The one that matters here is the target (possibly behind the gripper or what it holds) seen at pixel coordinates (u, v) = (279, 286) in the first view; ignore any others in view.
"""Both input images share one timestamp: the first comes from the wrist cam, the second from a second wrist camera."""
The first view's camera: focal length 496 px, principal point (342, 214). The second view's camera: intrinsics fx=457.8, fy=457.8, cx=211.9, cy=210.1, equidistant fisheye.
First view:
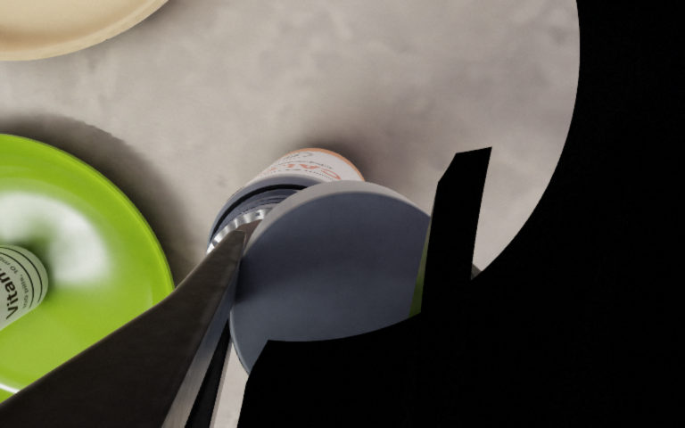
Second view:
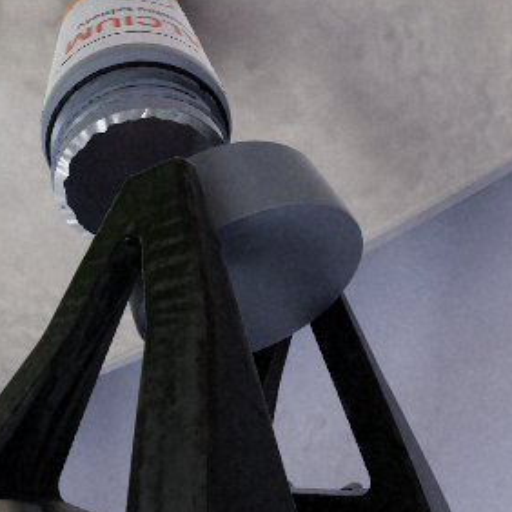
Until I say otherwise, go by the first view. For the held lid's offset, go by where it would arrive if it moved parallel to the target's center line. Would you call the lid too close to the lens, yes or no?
Yes

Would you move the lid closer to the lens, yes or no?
No

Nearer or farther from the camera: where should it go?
farther

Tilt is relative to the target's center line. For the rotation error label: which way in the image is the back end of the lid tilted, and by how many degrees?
Right, 6°

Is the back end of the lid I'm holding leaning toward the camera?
Yes.

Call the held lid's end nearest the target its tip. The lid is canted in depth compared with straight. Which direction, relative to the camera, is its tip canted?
Away from the camera

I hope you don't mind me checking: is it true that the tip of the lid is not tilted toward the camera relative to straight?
Yes

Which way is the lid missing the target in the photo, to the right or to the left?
It's missing it to the right.

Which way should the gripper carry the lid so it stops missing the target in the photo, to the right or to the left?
It should carry it to the left.

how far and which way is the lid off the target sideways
15.6 mm right
